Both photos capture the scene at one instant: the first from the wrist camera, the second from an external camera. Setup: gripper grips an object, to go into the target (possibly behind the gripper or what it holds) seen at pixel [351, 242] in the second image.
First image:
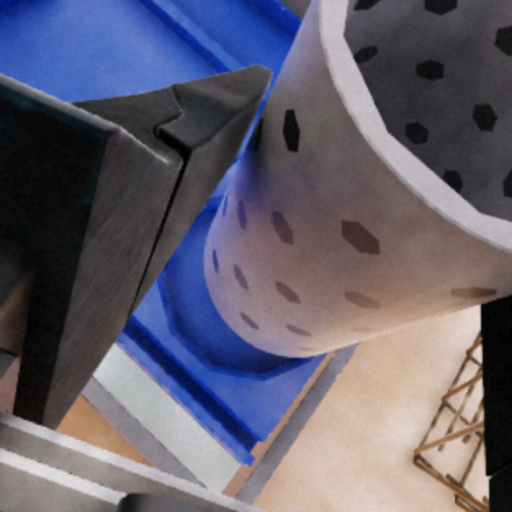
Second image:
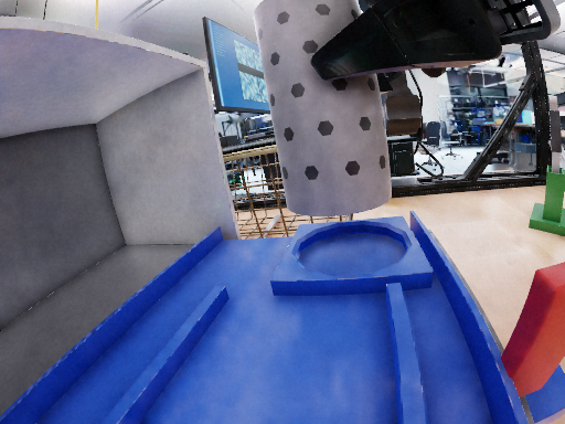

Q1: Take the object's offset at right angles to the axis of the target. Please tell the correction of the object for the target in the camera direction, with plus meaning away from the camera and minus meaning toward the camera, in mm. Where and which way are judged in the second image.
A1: -5.6 mm
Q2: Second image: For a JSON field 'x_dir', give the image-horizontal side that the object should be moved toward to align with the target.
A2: right
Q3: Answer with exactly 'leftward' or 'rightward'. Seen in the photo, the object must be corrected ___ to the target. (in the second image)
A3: rightward
